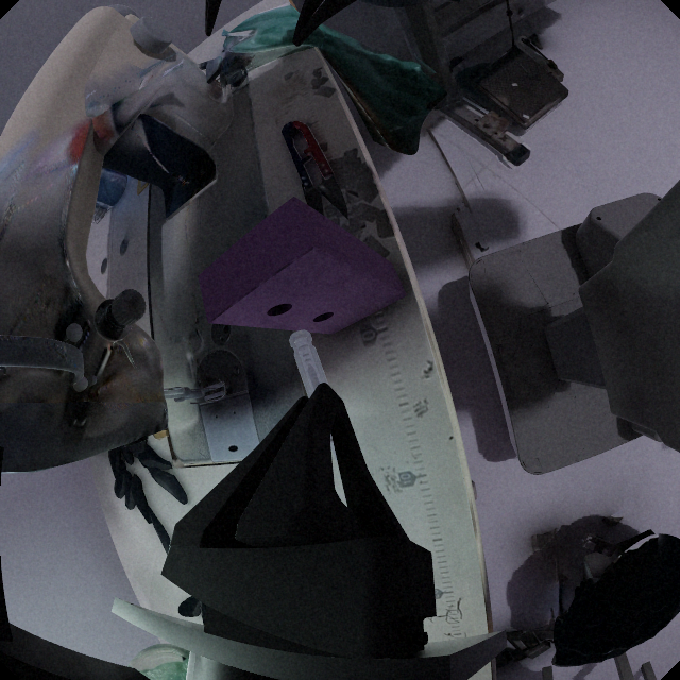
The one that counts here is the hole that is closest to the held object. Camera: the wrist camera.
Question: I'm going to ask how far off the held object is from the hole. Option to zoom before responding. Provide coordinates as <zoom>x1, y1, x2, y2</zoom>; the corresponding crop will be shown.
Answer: <zoom>210, 270, 340, 400</zoom>
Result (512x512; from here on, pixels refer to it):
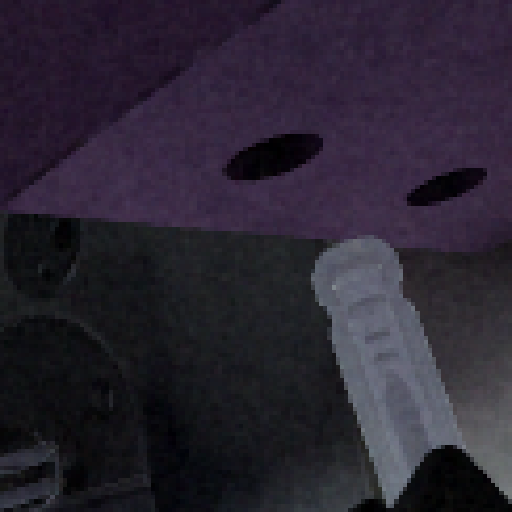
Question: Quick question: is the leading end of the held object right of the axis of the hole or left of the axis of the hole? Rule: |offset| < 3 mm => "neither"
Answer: Right
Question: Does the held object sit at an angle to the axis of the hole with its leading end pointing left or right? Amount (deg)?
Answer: 0°
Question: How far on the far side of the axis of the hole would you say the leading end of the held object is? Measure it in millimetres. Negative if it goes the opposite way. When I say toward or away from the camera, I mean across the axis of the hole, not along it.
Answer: -2
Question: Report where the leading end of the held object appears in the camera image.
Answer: (347, 250)
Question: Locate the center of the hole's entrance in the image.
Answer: (273, 157)
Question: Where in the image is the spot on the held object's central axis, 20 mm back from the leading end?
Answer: (405, 417)
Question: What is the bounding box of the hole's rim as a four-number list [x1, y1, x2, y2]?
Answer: [224, 132, 323, 181]
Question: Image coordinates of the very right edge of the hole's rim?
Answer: (323, 141)
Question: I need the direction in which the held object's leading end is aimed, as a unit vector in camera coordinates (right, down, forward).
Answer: [-0.34, -0.91, 0.22]
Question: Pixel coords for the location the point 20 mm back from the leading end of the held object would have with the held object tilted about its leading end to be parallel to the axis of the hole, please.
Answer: (406, 416)
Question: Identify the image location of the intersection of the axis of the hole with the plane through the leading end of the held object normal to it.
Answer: (310, 267)
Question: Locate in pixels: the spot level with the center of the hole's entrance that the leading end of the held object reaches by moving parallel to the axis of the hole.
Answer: (309, 139)
